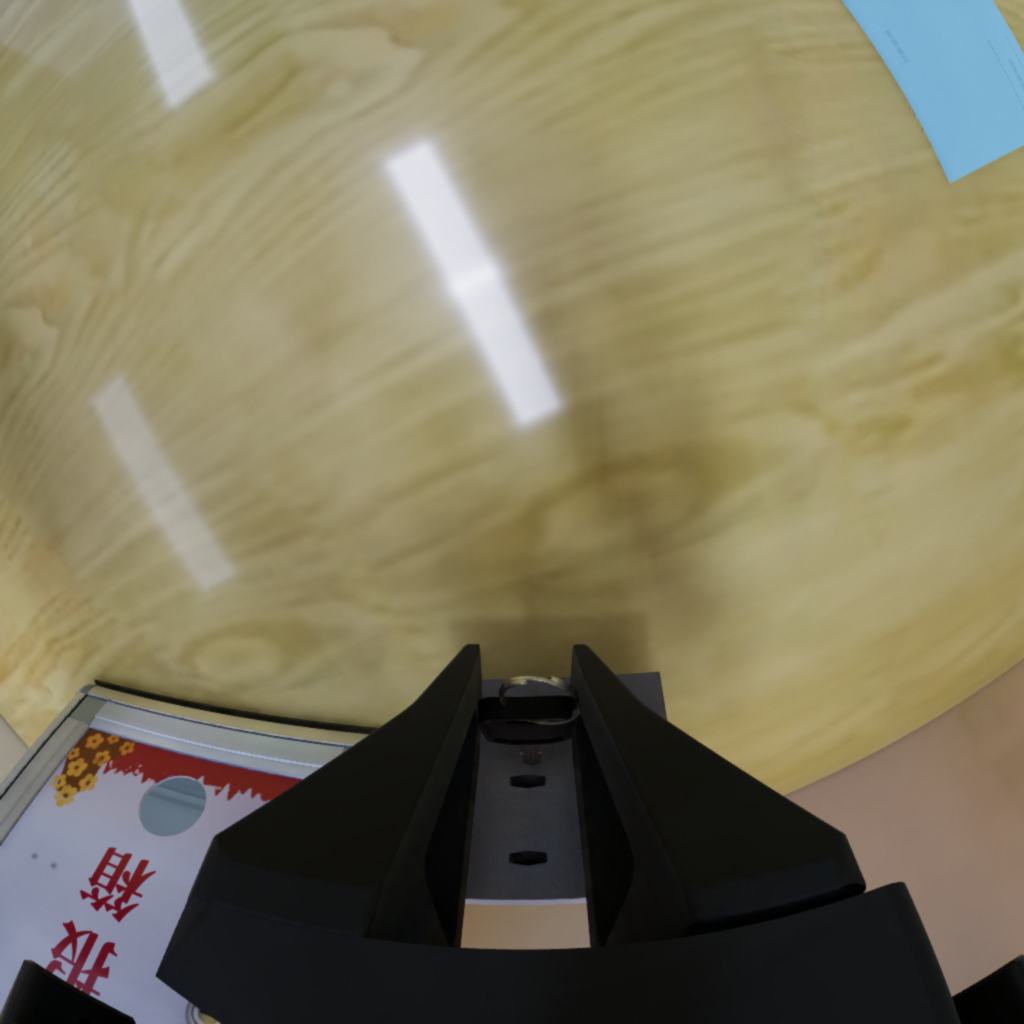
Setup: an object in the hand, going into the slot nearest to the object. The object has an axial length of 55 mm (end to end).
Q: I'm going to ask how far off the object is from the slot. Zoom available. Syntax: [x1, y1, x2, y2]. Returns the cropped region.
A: [490, 720, 590, 820]
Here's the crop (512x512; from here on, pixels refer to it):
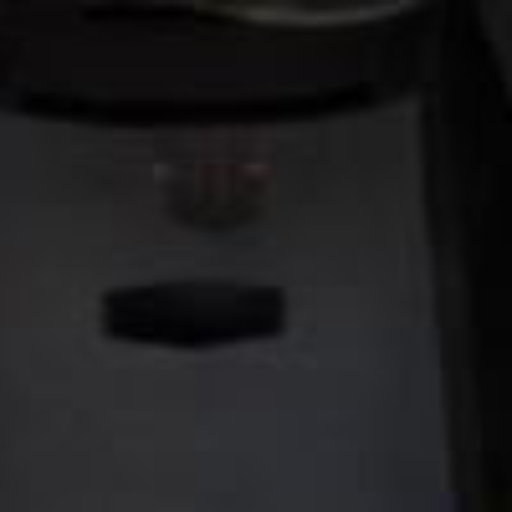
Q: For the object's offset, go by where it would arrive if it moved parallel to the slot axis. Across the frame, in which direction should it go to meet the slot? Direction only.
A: left
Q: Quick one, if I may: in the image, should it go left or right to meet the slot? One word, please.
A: left
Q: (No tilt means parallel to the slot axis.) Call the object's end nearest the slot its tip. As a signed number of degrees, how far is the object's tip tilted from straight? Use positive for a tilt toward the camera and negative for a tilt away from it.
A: -2°
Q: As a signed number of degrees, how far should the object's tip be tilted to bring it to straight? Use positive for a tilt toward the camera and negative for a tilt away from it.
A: +2°
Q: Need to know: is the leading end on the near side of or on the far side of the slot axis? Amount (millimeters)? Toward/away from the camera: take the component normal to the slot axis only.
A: Far side, 4.6 mm
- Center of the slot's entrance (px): (193, 313)
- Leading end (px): (215, 222)
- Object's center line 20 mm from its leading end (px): (203, 112)
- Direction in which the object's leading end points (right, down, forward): [0.06, 0.69, 0.72]
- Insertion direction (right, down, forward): [0.06, 0.71, 0.70]
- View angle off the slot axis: 16°
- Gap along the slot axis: 1.8 mm
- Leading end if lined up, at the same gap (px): (191, 304)
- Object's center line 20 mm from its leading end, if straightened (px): (202, 98)
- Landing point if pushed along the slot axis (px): (216, 232)
